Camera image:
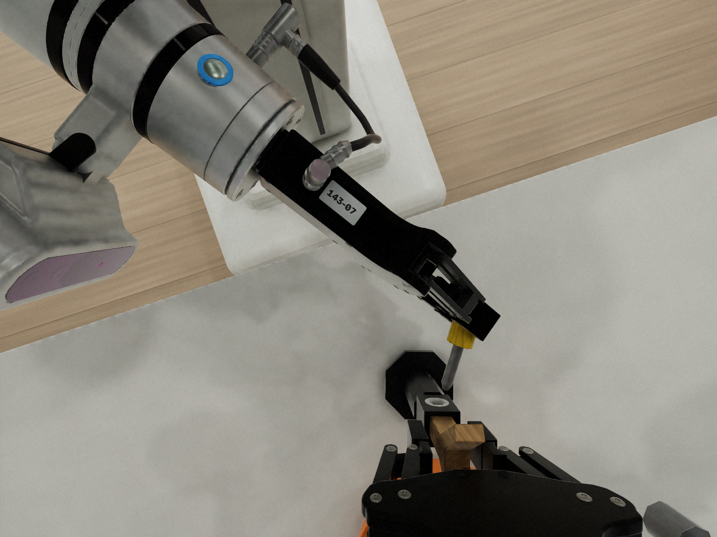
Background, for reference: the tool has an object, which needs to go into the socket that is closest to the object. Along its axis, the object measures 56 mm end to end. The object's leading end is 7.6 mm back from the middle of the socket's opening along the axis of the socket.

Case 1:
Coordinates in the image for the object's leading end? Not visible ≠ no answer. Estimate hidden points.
(444, 389)
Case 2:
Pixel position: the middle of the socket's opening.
(436, 401)
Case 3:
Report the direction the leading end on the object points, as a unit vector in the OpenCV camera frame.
[-0.29, 0.96, 0.04]
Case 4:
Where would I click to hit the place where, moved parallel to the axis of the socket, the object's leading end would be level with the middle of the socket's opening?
(444, 402)
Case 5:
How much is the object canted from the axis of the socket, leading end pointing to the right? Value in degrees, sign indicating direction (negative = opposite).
-16
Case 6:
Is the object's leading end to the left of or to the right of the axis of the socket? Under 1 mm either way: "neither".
Right
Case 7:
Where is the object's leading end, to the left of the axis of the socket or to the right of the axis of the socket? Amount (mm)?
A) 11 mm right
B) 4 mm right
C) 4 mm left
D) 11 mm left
B
